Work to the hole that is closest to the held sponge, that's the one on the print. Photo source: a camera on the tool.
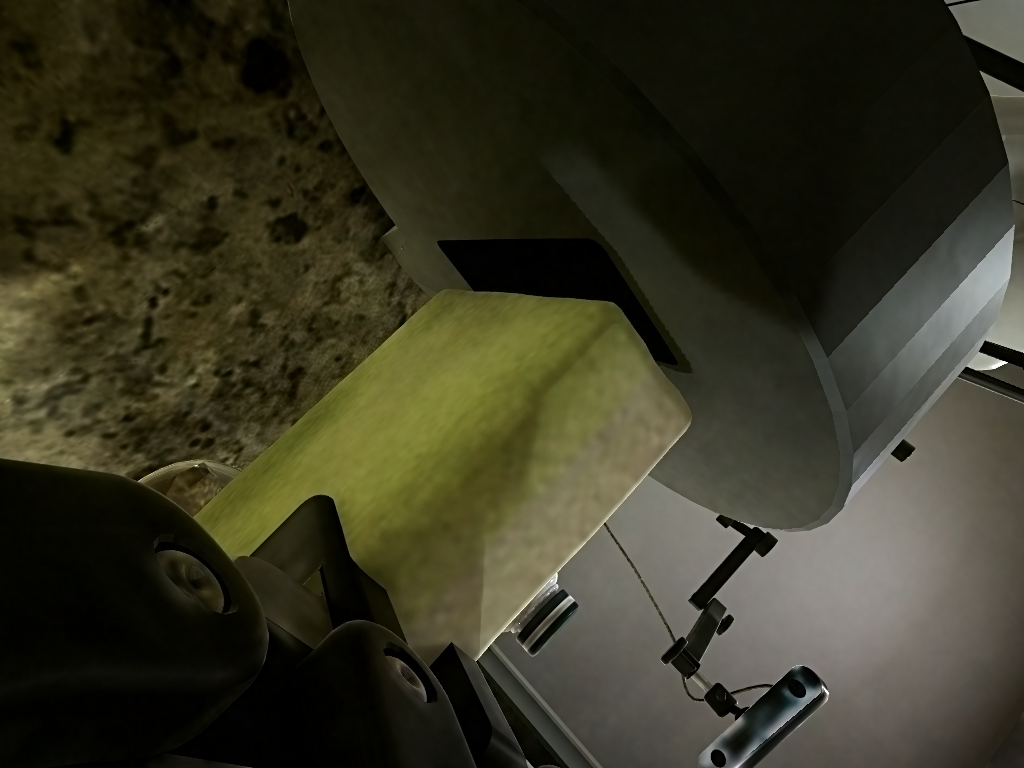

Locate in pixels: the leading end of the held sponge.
(544, 333)
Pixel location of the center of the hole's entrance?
(528, 288)
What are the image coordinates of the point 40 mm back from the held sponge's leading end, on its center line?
(376, 496)
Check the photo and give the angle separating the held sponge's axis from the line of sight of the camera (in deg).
73 degrees
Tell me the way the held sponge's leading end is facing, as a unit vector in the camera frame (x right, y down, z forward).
[0.70, -0.69, 0.20]
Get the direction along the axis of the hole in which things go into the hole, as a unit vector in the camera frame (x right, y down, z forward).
[0.71, -0.68, 0.17]
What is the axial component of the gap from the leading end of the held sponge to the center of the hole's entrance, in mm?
4 mm
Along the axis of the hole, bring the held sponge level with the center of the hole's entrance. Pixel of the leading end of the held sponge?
(560, 317)
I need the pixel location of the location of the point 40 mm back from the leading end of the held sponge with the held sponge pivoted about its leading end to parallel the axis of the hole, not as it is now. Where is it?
(375, 494)
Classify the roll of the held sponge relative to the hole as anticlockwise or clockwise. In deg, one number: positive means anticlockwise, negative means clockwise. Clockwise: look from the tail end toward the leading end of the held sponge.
+1
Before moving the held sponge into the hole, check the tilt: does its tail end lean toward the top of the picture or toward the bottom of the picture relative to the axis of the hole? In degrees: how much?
Down, 1 degree
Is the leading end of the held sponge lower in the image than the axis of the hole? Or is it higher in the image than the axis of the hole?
Lower
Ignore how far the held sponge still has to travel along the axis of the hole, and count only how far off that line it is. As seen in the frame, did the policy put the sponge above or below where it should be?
Below
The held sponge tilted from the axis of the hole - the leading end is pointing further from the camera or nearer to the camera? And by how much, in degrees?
Further, 2 degrees
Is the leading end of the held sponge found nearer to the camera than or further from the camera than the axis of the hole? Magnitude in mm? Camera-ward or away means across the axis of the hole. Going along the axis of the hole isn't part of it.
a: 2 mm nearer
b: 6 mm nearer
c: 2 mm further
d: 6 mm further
a
